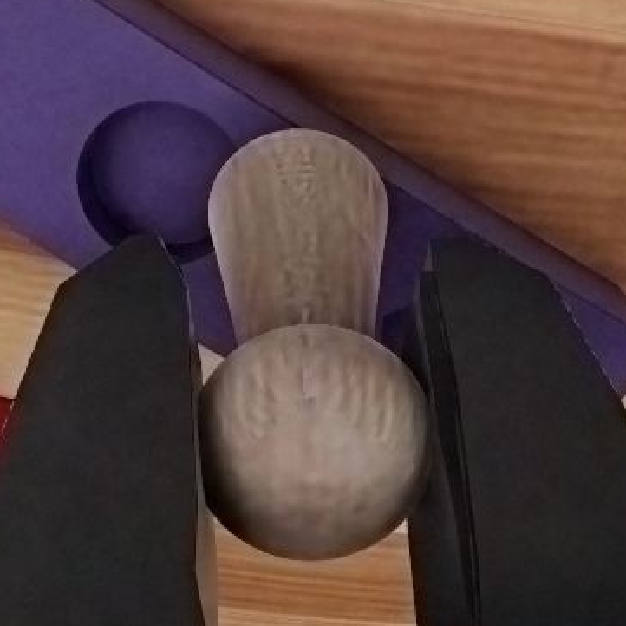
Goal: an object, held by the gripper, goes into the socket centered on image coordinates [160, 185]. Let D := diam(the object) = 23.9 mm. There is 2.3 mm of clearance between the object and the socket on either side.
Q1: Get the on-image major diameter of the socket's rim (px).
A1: 173 px
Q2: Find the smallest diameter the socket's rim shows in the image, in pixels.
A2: 161 px
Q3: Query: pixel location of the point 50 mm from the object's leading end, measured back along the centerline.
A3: (311, 441)
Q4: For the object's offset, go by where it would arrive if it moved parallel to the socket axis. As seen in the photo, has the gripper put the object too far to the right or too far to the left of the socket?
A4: It has put it too far to the right.
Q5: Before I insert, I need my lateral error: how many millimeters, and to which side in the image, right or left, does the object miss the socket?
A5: 20.4 mm, right
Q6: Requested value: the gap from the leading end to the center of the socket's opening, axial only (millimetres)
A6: 25.8 mm
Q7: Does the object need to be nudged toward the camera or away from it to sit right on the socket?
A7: Away from it
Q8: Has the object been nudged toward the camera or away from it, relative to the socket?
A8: Toward it
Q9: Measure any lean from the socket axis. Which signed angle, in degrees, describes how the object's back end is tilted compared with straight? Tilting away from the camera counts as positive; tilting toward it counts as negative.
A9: +3°
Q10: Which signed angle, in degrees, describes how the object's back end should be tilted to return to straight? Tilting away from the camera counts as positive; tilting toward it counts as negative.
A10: -3°
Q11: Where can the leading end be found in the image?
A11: (298, 212)
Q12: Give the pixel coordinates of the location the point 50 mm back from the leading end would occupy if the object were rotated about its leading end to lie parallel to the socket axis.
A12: (285, 409)
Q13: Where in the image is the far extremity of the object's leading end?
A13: (270, 287)
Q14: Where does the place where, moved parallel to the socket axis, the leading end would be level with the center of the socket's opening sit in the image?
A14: (301, 160)
